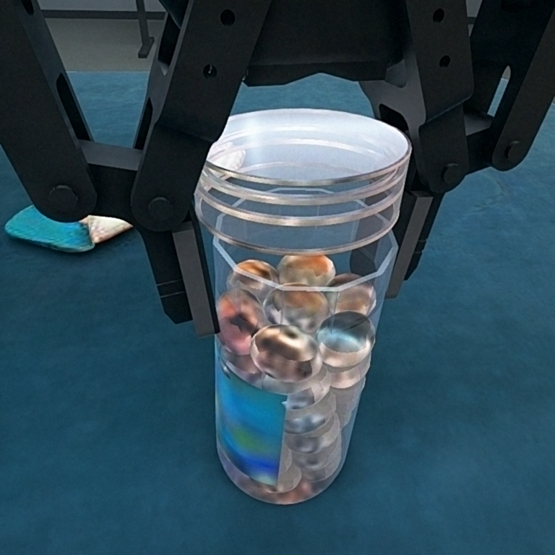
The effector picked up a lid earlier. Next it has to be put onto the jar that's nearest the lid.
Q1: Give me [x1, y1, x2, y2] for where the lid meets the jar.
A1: [110, 50, 450, 390]
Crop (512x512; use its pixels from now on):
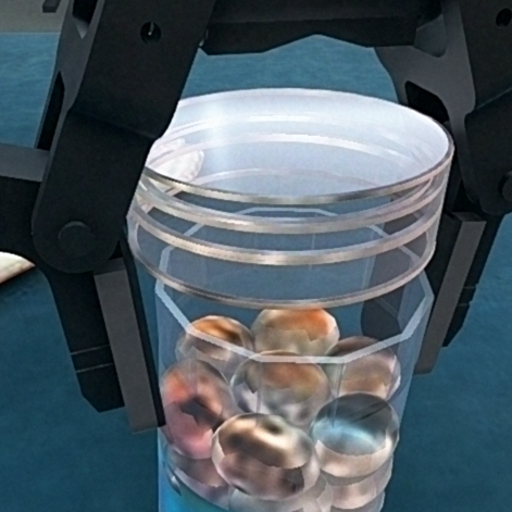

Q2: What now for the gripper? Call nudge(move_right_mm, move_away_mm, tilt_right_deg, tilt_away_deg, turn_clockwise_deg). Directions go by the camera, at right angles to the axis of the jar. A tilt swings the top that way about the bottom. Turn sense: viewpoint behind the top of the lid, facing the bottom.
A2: nudge(2.9, -8.1, 2, -4, 0)
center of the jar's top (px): [293, 272]
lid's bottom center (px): [280, 229]
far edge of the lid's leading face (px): [286, 173]
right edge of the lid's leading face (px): [433, 234]
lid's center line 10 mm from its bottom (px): [282, 177]
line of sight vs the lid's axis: 64.0 degrees
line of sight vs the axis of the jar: 56.3 degrees
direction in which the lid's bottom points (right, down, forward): [0.00, 0.81, 0.59]
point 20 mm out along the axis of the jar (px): [302, 166]
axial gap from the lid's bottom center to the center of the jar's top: 3.9 mm
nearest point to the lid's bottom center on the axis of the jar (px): [294, 254]
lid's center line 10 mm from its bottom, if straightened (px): [284, 178]
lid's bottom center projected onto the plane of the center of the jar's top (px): [279, 247]
